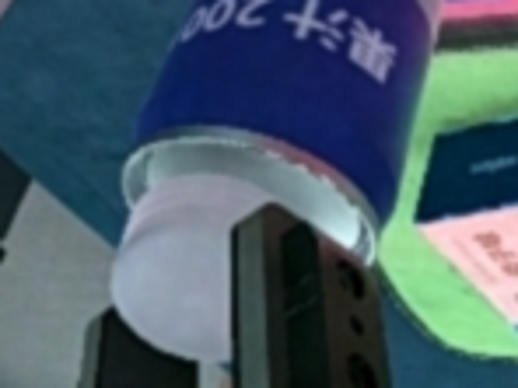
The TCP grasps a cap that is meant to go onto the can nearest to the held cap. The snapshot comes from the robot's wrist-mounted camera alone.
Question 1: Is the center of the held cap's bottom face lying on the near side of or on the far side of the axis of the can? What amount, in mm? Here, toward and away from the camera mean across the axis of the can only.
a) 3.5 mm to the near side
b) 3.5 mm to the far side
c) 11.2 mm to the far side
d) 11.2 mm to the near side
a

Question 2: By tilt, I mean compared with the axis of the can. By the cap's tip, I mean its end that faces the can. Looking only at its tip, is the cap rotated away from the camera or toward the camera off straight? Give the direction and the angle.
Away from the camera, 22.2°

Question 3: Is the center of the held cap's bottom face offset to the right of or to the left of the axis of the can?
left

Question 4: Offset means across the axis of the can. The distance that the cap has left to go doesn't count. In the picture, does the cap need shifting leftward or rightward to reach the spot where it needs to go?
It needs shifting rightward.
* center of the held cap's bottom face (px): [214, 245]
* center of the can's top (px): [249, 210]
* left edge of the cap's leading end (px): [128, 220]
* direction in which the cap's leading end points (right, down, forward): [0.11, -0.70, 0.70]
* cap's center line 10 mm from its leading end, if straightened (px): [197, 293]
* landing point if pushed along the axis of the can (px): [232, 195]
